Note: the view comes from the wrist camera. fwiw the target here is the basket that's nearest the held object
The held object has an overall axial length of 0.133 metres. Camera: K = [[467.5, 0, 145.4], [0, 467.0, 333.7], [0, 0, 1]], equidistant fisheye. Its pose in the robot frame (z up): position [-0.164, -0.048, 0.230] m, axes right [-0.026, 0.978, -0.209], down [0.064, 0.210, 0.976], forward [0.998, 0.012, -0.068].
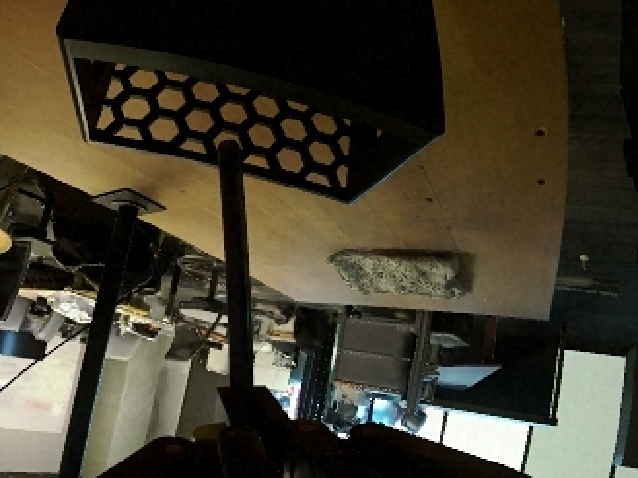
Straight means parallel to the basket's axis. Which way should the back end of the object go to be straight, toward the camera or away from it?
Toward the camera, by 4°.
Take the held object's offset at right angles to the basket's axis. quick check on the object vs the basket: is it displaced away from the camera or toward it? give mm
away from the camera, 3.3 mm
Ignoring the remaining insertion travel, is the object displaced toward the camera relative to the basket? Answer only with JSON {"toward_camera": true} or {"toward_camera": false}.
{"toward_camera": false}
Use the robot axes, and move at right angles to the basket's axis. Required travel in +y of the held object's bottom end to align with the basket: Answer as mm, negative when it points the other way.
+2.4
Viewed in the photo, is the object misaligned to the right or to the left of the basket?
Left
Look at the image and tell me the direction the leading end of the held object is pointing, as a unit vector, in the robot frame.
[-0.04, -0.24, -0.97]
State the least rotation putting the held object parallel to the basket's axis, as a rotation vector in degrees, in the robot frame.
[14, -3, 0]
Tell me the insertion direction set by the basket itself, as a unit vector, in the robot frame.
[0.00, 0.00, -1.00]
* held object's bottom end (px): (228, 142)
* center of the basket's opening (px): (237, 134)
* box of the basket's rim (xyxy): [72, 57, 419, 201]
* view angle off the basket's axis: 60°
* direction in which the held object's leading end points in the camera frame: [-0.03, -1.00, 0.02]
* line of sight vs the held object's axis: 66°
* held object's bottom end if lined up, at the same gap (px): (236, 139)
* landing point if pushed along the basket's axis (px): (229, 137)
